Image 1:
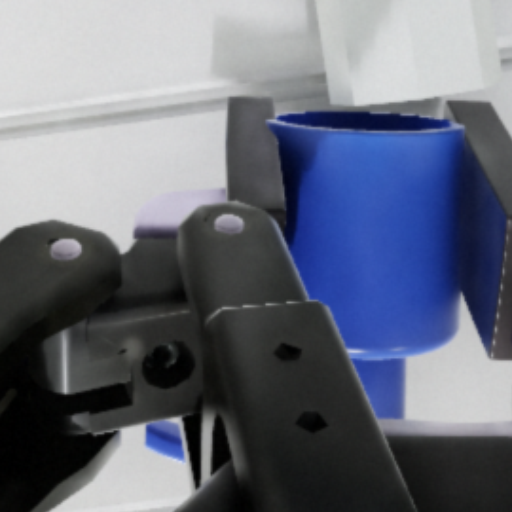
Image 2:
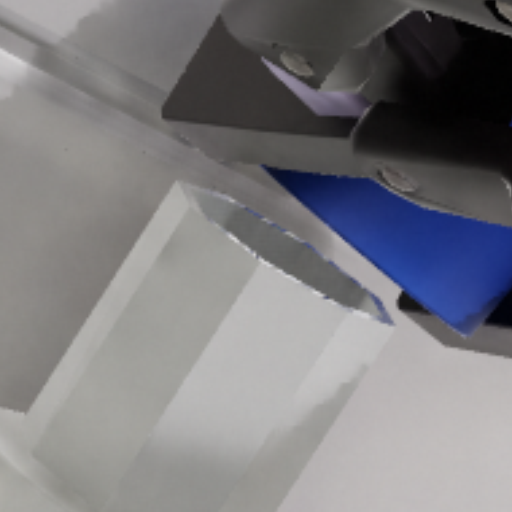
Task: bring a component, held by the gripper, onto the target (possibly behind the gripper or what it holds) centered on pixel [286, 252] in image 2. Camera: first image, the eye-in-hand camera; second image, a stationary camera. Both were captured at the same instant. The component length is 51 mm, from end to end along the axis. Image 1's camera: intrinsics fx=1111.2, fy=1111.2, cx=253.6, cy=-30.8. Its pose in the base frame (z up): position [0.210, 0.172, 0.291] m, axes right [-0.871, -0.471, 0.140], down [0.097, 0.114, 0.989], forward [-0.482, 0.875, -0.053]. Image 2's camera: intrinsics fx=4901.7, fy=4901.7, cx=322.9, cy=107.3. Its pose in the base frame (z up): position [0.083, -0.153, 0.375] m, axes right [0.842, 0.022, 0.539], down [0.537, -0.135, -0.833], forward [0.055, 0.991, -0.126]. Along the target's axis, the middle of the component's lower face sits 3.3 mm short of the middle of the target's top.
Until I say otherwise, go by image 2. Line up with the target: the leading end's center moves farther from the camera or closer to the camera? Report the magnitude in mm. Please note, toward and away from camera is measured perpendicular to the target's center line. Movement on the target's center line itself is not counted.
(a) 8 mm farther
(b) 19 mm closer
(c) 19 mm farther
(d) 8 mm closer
d

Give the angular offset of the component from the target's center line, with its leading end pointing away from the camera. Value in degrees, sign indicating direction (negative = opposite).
-6

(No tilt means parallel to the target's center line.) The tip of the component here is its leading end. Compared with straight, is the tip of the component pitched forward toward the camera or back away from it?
The tip is pitched forward toward the camera.

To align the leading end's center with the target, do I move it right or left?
Left

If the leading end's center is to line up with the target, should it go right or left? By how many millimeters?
Left, 4 mm

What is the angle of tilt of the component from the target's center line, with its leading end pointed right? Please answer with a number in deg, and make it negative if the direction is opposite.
-7

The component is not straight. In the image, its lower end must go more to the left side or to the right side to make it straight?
right

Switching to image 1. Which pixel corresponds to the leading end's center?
[363, 120]

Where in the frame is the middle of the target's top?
[416, 92]

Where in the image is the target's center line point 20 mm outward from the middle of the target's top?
[436, 229]

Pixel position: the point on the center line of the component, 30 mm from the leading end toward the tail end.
[359, 322]

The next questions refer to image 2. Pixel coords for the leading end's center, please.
[349, 238]

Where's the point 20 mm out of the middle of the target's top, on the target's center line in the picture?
[400, 76]

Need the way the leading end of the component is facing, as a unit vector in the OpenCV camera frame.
[-0.65, 0.76, 0.02]

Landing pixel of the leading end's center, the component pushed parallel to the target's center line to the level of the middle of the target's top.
[330, 266]

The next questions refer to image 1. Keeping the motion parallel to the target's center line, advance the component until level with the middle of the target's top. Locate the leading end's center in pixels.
[360, 98]

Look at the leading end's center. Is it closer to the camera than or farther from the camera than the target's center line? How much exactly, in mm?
Farther, 3 mm

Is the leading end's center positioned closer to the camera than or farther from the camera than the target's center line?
Farther
